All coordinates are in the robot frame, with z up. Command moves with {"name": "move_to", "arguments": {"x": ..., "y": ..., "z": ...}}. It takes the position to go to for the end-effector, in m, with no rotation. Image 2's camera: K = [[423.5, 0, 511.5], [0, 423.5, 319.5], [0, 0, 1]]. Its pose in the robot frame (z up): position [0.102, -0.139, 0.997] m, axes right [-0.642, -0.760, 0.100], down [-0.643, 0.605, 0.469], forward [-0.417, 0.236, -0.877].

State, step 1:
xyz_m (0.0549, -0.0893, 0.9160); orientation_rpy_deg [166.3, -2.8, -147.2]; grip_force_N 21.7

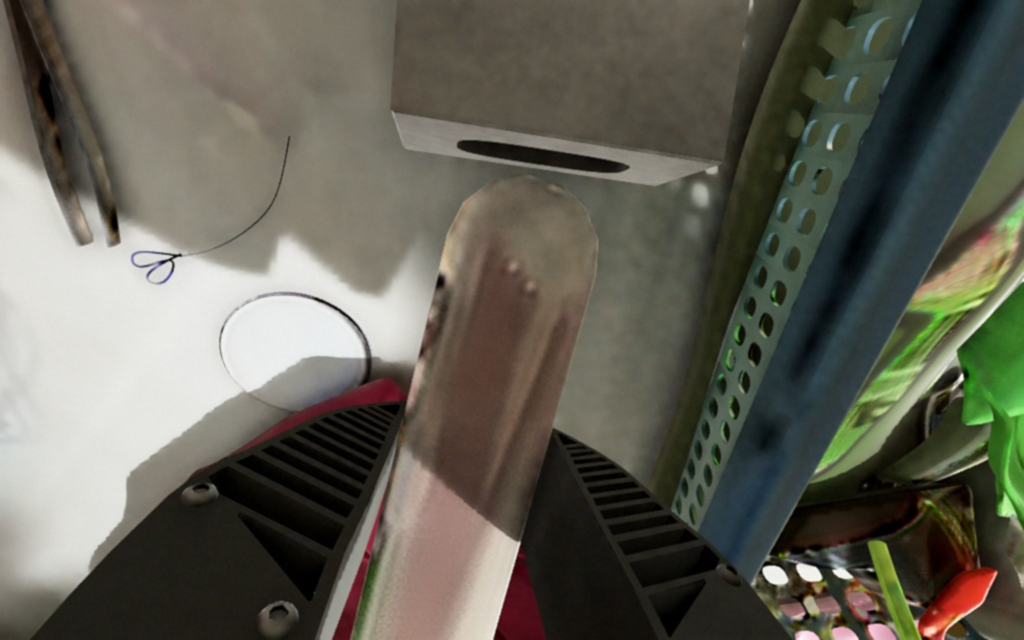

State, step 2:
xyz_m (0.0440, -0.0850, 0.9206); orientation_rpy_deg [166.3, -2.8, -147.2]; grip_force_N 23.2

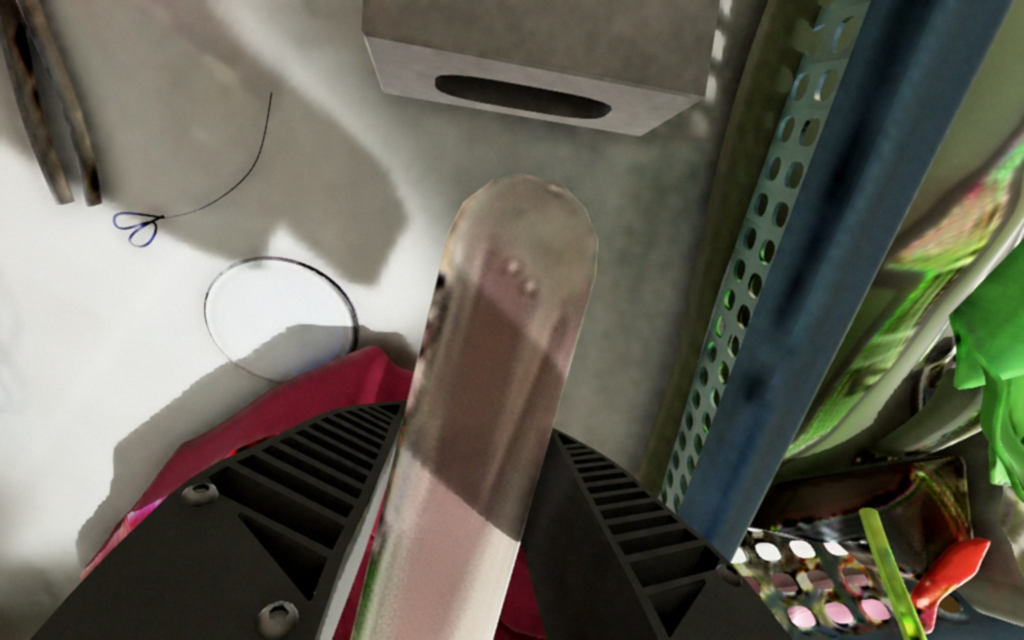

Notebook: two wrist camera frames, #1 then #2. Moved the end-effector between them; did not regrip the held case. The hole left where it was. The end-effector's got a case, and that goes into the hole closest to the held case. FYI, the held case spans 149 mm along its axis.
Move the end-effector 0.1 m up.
{"name": "move_to", "arguments": {"x": 0.0440, "y": -0.0850, "z": 1.0206}}
